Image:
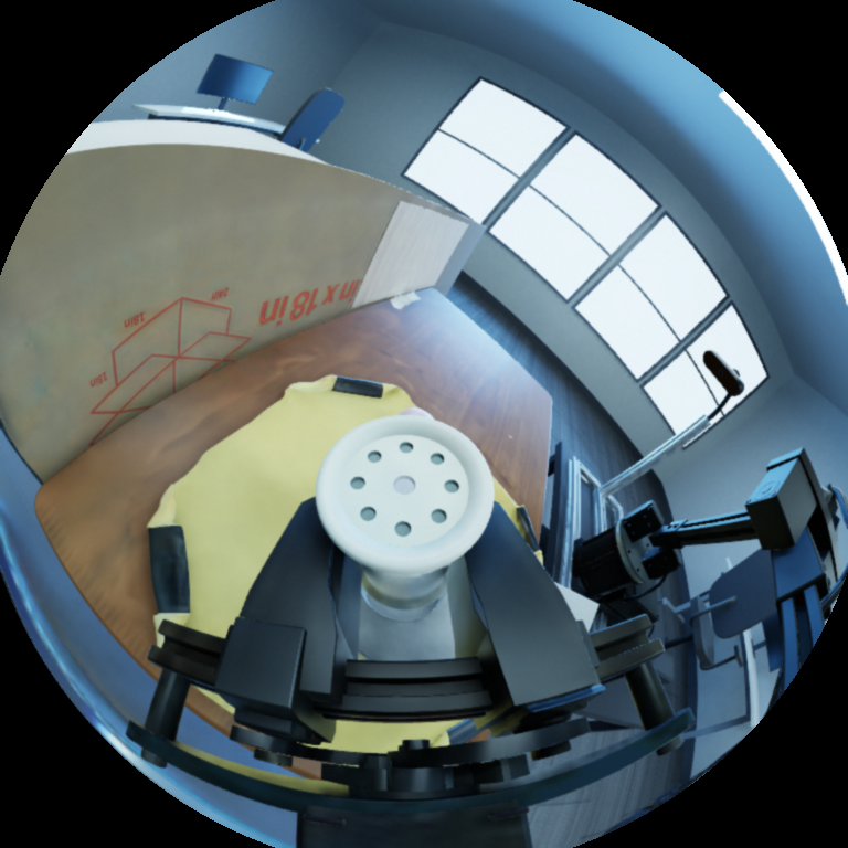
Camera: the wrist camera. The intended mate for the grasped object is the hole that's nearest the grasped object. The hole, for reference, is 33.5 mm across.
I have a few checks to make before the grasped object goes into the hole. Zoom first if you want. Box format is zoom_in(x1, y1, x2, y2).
zoom_in(290, 420, 520, 650)
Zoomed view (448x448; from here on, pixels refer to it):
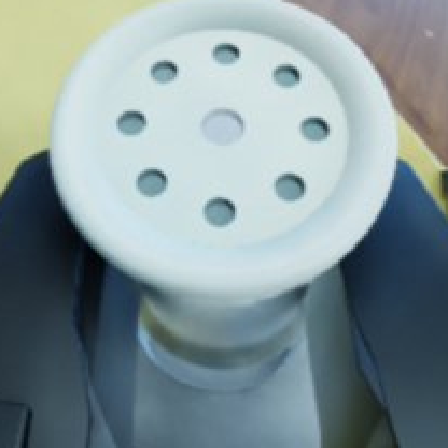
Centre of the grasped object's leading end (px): (224, 277)
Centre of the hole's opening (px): (221, 305)
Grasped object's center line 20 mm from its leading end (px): (223, 236)
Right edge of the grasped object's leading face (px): (320, 278)
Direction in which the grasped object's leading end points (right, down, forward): [-0.05, 0.66, 0.75]
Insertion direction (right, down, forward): [-0.07, 0.63, 0.77]

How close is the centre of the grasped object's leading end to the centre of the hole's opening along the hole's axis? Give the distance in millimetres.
Can't tell exactly from nearly end-on: probably 21 to 34 mm. A side view would settle it.
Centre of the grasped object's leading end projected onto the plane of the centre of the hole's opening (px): (222, 304)
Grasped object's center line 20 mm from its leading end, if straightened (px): (227, 241)

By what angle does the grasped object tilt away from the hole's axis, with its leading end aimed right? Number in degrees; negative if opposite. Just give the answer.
+1

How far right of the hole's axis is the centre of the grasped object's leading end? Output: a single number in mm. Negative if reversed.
0

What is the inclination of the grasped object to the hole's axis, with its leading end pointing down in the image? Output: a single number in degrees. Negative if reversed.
+2
